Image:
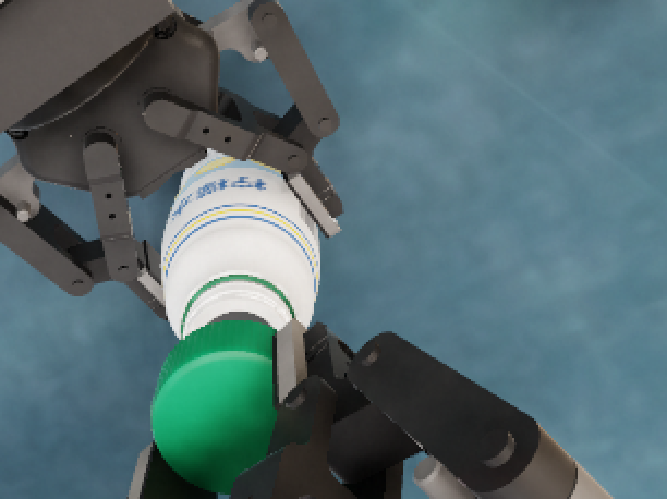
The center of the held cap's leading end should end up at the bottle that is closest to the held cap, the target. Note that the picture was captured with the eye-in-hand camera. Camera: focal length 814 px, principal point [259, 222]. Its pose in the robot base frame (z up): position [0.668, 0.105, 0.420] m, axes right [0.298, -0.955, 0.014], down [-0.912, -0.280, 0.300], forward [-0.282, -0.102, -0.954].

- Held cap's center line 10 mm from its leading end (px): [235, 411]
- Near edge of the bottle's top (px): [239, 298]
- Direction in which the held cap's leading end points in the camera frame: [0.03, -0.30, 0.95]
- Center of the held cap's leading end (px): [237, 391]
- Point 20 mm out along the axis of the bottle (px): [238, 381]
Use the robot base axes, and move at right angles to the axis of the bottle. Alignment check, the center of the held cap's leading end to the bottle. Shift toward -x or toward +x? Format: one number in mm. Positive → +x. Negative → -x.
-6.3
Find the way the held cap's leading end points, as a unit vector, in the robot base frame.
[0.01, -0.04, -1.00]
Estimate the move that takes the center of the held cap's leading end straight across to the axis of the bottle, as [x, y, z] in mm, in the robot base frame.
[-6.3, -1.8, 0.0]
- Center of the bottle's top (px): [238, 349]
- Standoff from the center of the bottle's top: 37.7 mm
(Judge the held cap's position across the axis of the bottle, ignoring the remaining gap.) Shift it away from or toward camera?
Away
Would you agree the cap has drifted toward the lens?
Yes
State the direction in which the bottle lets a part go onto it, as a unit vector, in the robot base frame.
[0.00, 0.00, -1.00]
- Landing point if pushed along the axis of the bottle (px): [239, 330]
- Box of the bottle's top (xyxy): [183, 298, 293, 398]
